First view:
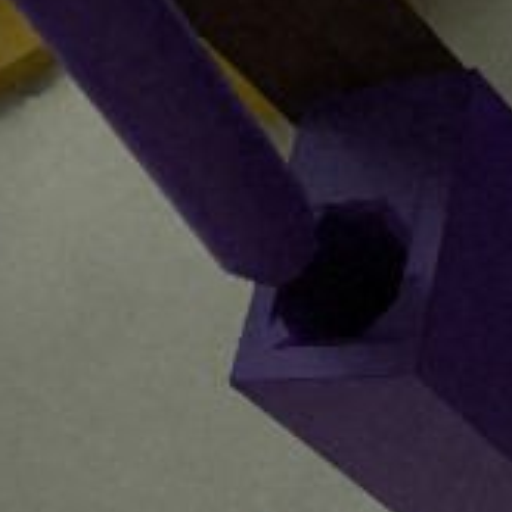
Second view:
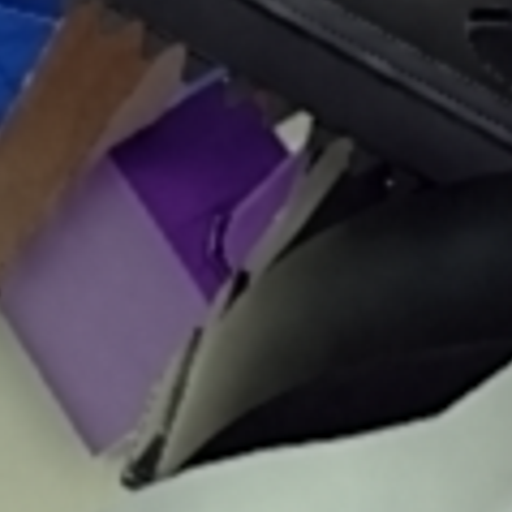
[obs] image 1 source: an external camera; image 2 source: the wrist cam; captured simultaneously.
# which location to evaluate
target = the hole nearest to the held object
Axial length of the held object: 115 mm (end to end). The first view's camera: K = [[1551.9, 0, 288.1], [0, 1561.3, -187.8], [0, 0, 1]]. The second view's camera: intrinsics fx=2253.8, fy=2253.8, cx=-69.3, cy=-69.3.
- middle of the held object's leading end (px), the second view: (252, 254)
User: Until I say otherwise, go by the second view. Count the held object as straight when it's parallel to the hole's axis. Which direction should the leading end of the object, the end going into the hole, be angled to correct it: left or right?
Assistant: right
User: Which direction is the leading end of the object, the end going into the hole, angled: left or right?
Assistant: left
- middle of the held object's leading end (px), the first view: (280, 251)
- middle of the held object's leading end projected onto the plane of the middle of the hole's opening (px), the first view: (310, 278)
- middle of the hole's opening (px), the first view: (342, 271)
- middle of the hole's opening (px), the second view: (262, 245)
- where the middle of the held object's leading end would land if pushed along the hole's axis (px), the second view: (242, 262)
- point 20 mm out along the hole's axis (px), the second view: (309, 206)
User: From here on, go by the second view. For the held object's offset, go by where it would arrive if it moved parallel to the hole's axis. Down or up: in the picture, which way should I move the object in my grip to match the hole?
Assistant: up
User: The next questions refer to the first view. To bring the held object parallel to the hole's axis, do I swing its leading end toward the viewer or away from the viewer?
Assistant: toward
